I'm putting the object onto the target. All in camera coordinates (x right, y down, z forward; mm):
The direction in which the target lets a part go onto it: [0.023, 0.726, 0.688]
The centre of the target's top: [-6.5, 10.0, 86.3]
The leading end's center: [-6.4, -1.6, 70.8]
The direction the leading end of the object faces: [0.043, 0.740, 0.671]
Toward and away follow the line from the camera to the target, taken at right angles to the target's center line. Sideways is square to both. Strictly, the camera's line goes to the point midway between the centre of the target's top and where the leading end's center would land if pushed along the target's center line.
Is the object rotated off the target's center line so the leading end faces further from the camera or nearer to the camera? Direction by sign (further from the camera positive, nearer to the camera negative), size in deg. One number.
-1

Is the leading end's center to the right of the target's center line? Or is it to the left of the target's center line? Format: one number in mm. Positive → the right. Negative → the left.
0.1

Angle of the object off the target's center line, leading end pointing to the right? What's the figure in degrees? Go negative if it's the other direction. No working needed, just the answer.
1

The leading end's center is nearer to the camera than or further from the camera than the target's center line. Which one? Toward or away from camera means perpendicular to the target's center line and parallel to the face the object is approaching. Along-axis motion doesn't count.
Nearer
